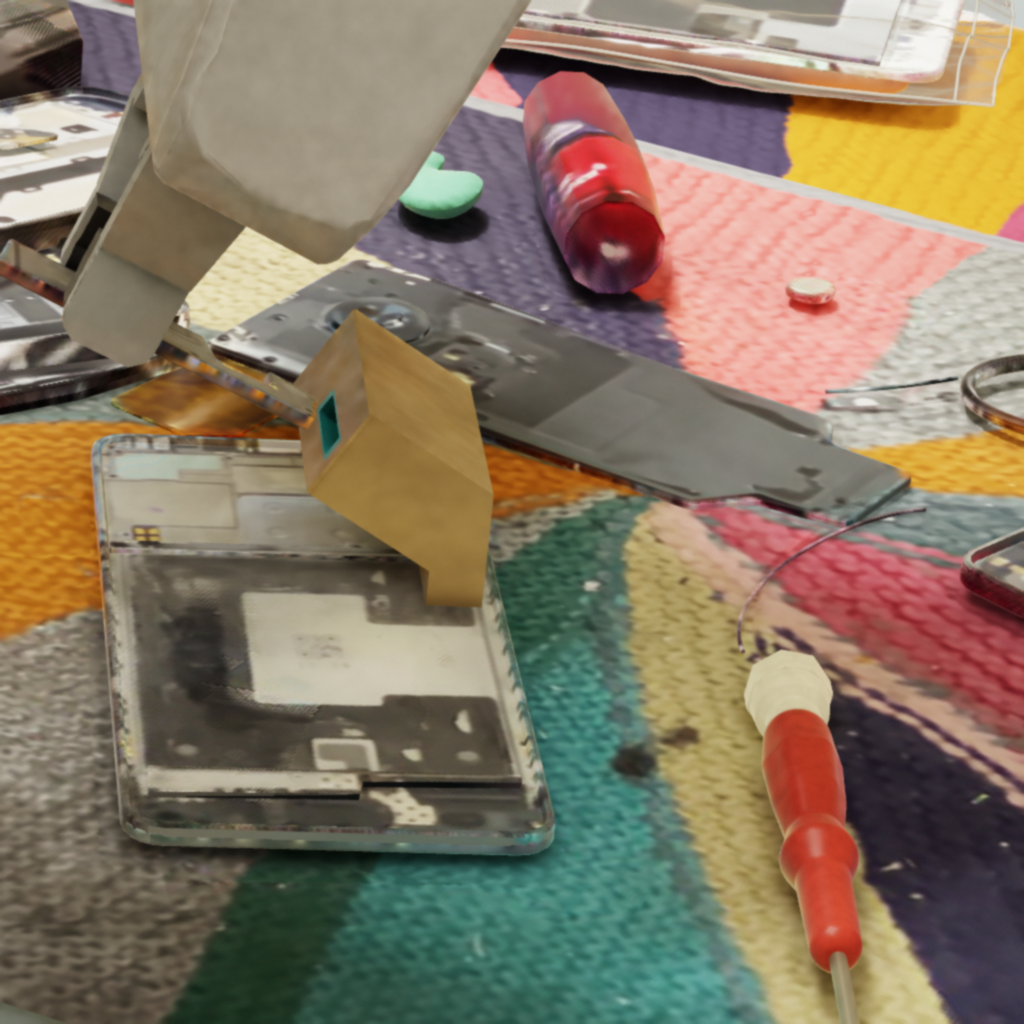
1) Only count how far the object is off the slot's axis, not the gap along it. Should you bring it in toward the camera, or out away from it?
Out away from it
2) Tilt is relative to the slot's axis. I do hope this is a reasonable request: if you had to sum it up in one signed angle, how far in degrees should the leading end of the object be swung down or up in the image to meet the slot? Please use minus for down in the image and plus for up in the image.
-6°
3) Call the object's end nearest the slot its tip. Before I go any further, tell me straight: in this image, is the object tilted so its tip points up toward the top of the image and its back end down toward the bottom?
Yes
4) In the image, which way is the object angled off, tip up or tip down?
Tip up
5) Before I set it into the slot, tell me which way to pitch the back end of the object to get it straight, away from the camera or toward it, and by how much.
Toward the camera by 7°
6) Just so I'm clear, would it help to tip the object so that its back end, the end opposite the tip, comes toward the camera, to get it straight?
Yes
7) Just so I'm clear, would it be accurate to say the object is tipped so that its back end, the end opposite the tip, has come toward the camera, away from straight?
No
